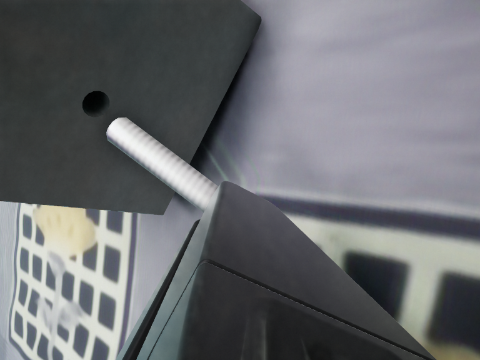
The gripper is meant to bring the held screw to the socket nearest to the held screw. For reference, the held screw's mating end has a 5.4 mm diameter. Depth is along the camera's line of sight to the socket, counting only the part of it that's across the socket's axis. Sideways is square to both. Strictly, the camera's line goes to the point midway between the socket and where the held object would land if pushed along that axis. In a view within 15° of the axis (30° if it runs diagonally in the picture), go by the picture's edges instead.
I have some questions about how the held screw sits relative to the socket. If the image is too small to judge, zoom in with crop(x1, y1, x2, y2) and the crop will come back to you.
crop(30, 0, 280, 250)
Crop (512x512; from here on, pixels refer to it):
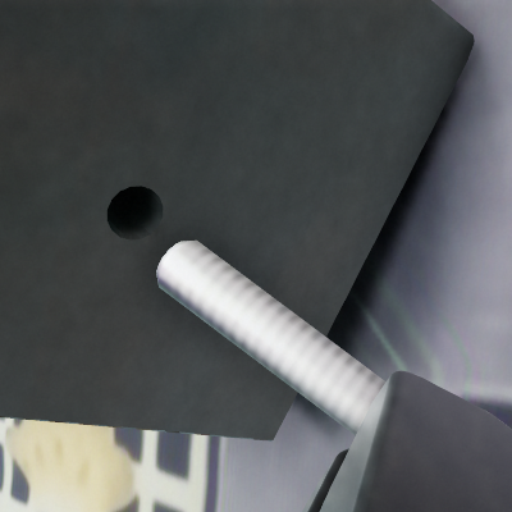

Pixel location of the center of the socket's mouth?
(135, 213)

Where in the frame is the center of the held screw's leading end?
(172, 259)

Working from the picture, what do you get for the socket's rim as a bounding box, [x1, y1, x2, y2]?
[107, 186, 163, 240]

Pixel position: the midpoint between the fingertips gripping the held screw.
(418, 454)

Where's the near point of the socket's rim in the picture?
(115, 194)

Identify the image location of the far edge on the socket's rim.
(154, 231)

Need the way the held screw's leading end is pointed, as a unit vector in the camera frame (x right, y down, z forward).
[-0.80, -0.60, 0.06]

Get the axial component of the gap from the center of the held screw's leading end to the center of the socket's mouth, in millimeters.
15.9 mm

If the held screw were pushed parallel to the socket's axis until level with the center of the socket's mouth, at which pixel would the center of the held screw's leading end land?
(104, 195)

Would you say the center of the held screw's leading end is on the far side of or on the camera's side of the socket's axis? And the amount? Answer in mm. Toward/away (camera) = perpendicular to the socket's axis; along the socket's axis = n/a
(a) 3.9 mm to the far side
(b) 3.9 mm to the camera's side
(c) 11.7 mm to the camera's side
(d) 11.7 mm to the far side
b

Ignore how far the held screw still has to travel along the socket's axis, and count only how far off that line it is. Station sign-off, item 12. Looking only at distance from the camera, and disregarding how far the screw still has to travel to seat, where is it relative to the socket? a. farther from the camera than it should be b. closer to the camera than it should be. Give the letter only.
b

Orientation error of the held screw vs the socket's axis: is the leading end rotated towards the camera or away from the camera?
towards

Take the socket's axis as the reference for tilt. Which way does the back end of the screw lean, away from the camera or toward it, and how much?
Away from the camera, 32 degrees.
